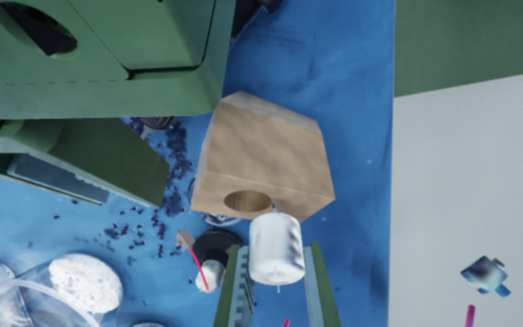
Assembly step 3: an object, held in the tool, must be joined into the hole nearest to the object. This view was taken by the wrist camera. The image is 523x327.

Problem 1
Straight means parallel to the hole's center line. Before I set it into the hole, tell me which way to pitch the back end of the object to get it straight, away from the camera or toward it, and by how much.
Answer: Away from the camera by 11°
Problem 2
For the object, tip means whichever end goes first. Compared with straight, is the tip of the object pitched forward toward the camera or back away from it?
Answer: The tip is pitched back away from the camera.
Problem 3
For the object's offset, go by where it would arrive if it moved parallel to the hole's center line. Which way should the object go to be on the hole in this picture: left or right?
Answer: left
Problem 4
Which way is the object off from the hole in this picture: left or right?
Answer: right
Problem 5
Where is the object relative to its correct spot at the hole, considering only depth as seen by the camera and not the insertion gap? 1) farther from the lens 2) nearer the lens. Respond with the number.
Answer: 2
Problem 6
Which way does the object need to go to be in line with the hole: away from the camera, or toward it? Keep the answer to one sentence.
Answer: It needs to go away from the camera.
